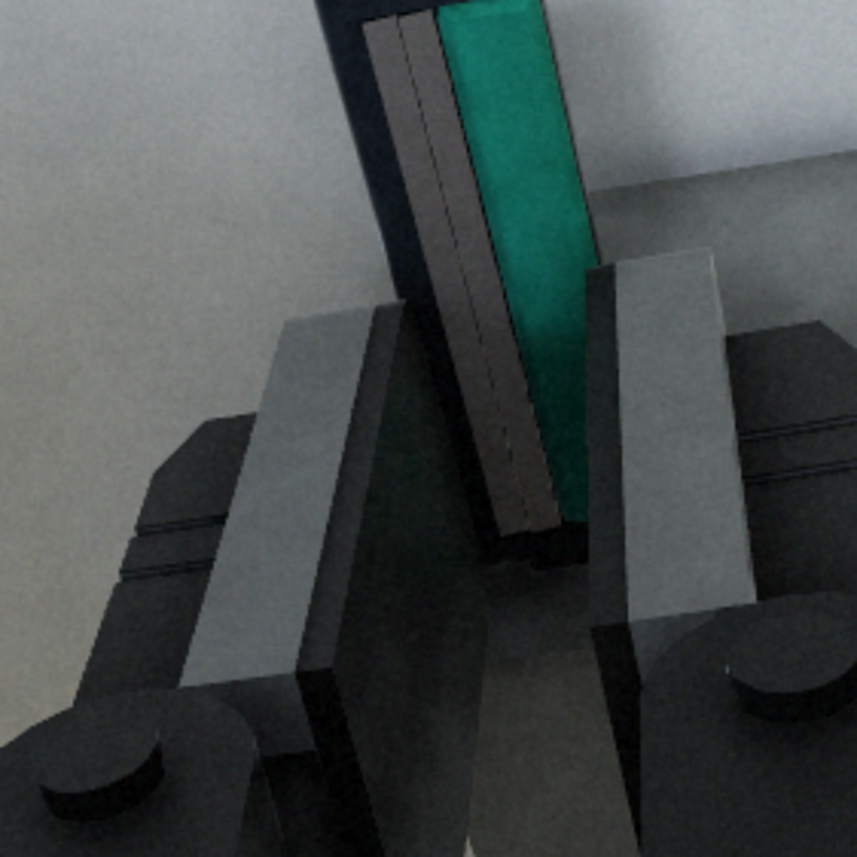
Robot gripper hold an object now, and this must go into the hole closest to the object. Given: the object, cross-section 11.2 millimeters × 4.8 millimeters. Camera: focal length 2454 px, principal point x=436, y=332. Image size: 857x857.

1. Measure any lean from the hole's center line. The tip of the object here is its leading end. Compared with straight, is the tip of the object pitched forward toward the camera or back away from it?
The tip is pitched forward toward the camera.
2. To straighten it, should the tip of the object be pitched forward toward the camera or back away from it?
The tip should be pitched back away from the camera.
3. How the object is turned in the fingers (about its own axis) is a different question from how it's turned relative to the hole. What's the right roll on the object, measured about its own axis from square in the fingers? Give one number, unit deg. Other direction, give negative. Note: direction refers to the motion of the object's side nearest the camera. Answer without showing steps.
-1
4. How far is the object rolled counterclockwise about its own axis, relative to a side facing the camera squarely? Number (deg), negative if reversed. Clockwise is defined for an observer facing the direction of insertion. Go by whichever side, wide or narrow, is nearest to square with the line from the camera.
-10
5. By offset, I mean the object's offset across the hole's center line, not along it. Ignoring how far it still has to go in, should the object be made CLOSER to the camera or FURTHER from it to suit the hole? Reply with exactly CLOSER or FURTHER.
FURTHER
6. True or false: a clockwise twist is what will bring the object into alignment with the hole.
False
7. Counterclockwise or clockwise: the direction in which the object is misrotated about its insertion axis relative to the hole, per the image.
clockwise
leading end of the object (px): x=563, y=532
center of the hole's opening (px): x=593, y=525
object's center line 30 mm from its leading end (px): x=456, y=102
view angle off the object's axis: 49°
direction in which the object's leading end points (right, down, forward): [0.22, 0.79, 0.58]
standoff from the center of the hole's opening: 4.2 mm
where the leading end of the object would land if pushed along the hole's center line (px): x=575, y=575
